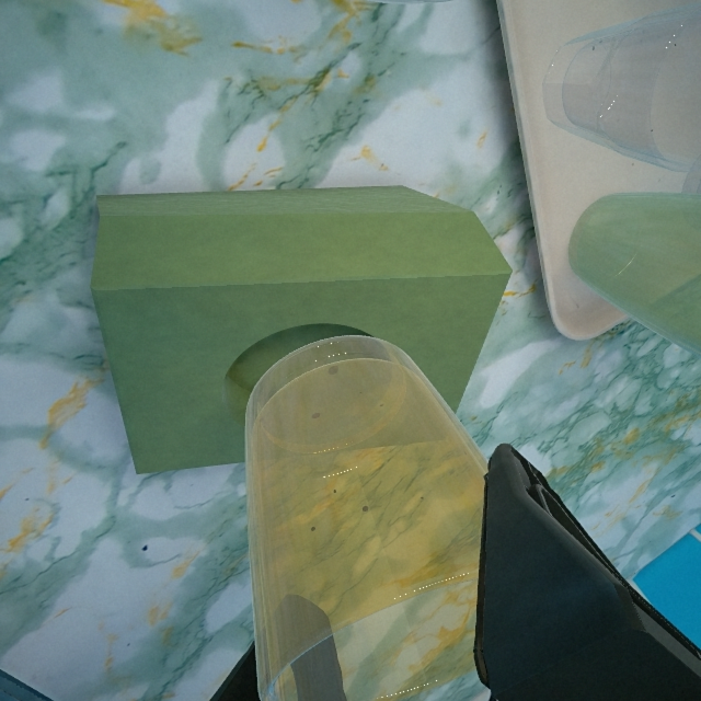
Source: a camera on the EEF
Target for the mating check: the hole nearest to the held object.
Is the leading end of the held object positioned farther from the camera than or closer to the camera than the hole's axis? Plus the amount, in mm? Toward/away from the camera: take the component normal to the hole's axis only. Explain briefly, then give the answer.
Leading end at (331, 396), hole at (309, 386)
Gap along the axis ≈ 28.3 mm
Pushed straight in, it lands at (316, 335)
Its miss has a component of 48.7 px closer to the camera
Scale that way ≈ 1.83 px/mm
Offset = 48.7 / 1.83 = 26.6 mm
Final answer: closer, 26.6 mm
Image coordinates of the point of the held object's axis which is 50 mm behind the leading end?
(382, 537)
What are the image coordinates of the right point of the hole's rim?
(392, 366)
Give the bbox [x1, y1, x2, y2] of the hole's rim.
[221, 323, 392, 438]
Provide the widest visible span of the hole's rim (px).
172 px
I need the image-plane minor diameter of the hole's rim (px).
111 px
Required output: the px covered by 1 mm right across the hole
2.6
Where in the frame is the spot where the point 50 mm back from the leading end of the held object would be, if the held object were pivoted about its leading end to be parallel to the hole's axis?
(368, 542)
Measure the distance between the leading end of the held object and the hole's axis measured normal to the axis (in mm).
27.5 mm
